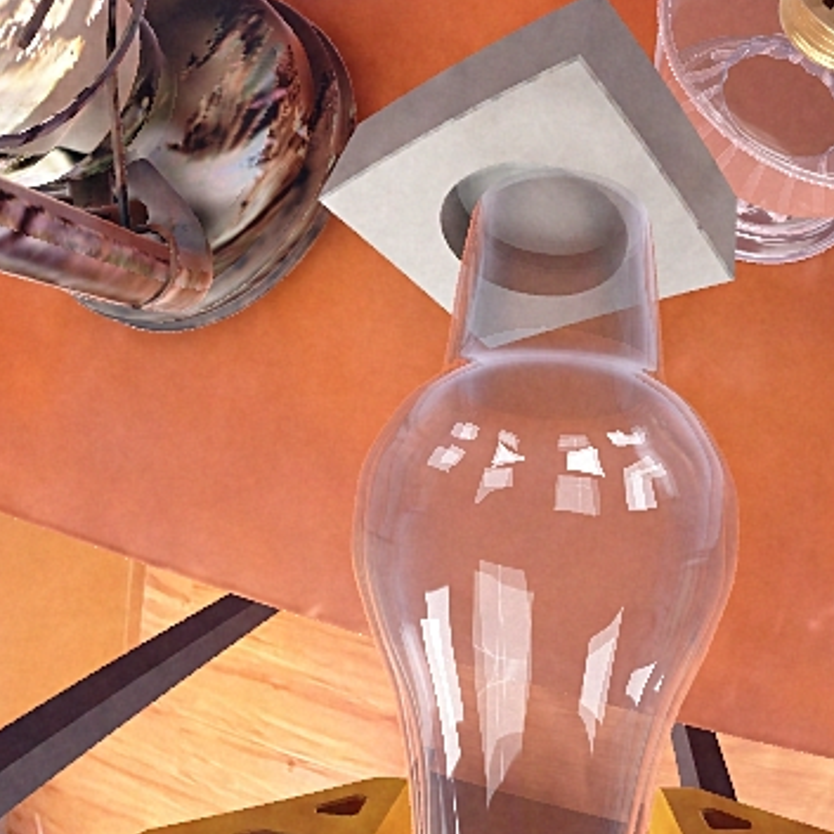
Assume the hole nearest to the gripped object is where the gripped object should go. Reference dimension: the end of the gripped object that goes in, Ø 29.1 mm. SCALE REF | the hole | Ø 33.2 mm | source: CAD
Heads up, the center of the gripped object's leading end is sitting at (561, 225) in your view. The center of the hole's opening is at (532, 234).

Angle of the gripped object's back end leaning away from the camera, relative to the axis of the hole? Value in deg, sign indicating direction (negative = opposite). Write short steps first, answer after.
If it were straight, the gripped object would be seen about 44° from end-on
It's seen about 52° from end-on
Its back end leans 52 - 44 = 8° farther from the camera, so its leading end points closer to the camera
Answer: 8
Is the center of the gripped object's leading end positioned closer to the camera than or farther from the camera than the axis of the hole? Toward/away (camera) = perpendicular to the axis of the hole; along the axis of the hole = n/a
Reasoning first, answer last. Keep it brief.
Leading end at (561, 225), hole at (532, 234)
Gap along the axis ≈ 8.5 mm
Pushed straight in, it lands at (569, 191)
Its miss has a component of 50.6 px closer to the camera
Scale that way ≈ 4.18 px/mm
Offset = 50.6 / 4.18 = 12.1 mm
Answer: closer
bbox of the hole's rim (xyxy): [440, 162, 627, 296]
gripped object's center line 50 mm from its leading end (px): (546, 540)
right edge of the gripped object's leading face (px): (648, 238)
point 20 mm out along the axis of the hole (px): (510, 320)
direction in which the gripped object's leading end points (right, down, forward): [0.05, -0.98, 0.21]
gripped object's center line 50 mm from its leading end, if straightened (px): (495, 516)
